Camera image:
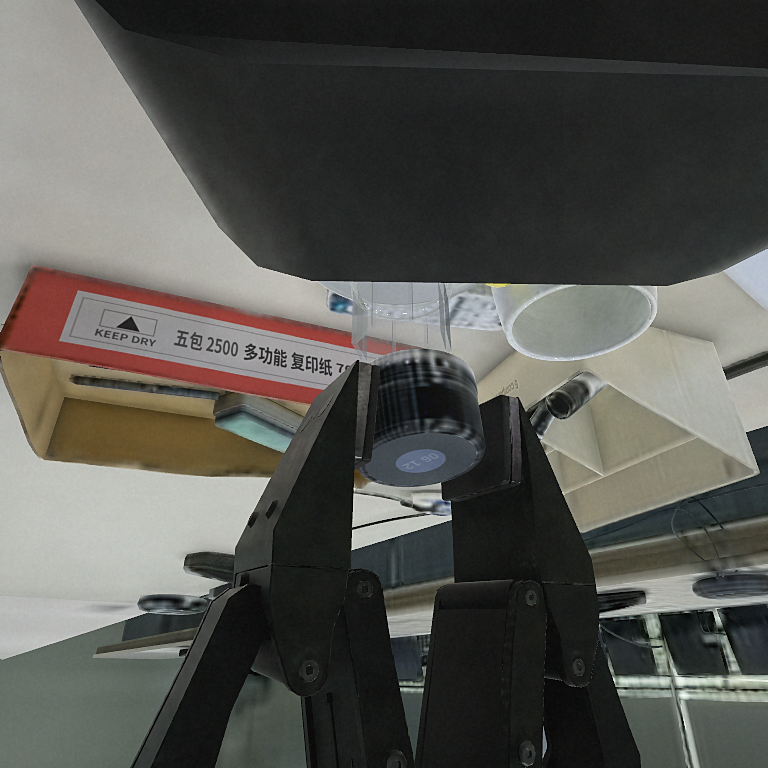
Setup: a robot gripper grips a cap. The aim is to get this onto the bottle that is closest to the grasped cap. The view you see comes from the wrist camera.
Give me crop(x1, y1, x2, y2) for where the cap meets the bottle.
crop(280, 300, 500, 520)
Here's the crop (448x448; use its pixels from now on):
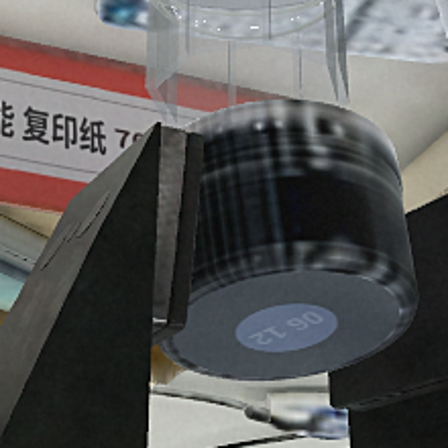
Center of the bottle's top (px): (247, 96)
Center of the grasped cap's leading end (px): (265, 179)
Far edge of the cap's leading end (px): (267, 246)
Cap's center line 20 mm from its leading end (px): (285, 326)
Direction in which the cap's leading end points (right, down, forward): [-0.09, -0.82, 0.57]
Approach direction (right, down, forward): [0.00, -0.89, 0.46]
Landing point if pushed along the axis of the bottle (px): (262, 88)
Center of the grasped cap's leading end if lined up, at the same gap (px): (249, 186)
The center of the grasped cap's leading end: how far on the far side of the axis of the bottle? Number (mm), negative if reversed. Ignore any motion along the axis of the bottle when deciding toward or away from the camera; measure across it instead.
-1.9
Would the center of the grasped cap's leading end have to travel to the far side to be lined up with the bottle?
Yes
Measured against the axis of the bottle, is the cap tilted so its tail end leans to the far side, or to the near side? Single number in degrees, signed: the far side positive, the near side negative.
-7
